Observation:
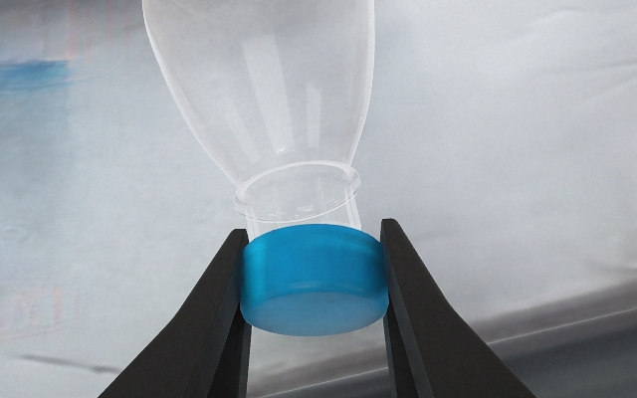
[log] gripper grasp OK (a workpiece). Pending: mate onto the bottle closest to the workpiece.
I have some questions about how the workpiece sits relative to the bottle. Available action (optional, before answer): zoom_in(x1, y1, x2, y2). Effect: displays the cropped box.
zoom_in(190, 150, 430, 390)
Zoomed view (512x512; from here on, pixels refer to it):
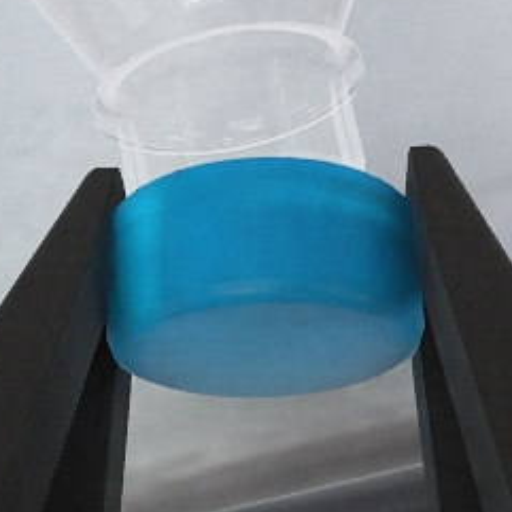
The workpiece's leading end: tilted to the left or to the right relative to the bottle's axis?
Right
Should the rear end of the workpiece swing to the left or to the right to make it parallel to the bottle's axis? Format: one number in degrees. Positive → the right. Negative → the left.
9
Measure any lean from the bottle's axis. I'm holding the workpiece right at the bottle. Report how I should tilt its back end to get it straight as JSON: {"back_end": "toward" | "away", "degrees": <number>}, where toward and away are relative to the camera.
{"back_end": "away", "degrees": 8}
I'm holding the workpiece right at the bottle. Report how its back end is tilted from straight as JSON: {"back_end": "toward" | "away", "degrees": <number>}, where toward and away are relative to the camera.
{"back_end": "toward", "degrees": 8}
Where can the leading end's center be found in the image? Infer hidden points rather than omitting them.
(262,227)
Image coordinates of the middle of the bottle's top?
(251,200)
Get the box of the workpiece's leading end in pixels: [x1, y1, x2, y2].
[109, 154, 414, 284]
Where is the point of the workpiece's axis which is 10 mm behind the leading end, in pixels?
(265,315)
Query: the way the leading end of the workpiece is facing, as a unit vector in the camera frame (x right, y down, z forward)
[-0.03, -0.85, 0.52]
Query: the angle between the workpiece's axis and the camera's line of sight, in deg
65
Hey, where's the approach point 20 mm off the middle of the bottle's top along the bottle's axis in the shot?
(288,382)
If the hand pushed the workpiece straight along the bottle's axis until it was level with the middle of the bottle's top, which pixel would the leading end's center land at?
(256,199)
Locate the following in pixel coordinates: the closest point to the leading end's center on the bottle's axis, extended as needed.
(257,228)
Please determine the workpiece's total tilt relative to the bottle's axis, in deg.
12
